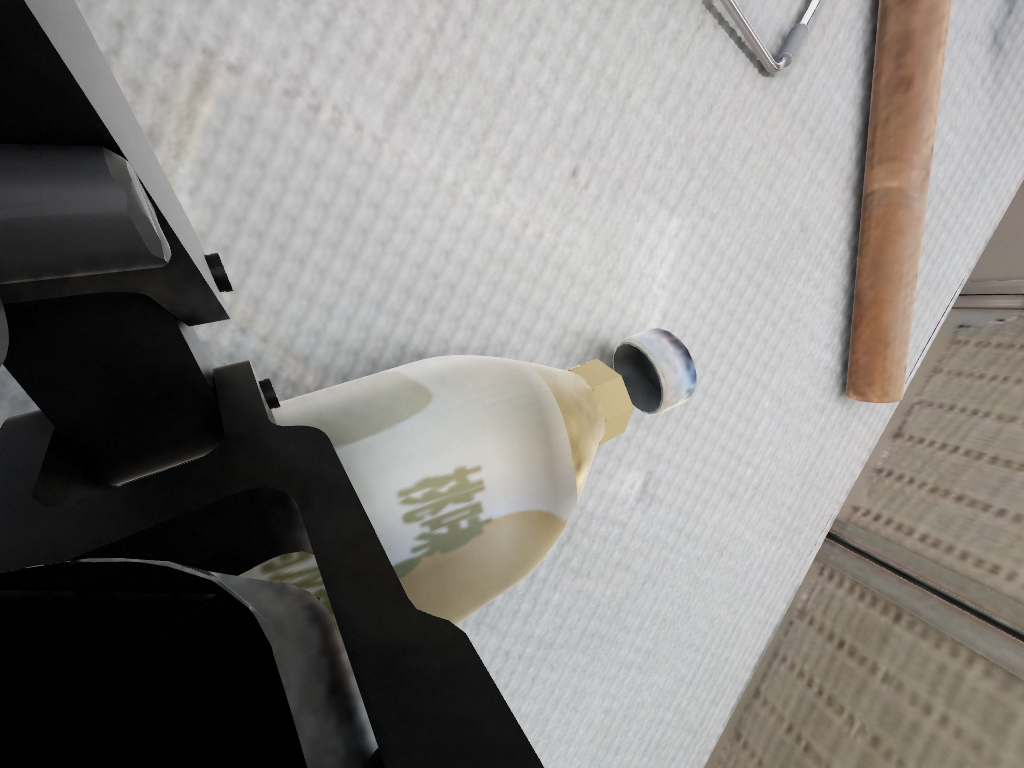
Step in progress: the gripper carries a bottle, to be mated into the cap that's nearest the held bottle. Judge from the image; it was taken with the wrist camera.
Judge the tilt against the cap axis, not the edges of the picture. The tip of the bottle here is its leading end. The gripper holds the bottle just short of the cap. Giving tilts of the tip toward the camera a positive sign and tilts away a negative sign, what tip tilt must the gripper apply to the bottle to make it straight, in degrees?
+15°
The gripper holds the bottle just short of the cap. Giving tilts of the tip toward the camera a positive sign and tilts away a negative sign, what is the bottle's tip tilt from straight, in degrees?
-15°
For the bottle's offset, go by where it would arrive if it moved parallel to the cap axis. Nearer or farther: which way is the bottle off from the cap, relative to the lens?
Nearer
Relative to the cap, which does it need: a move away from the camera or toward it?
away
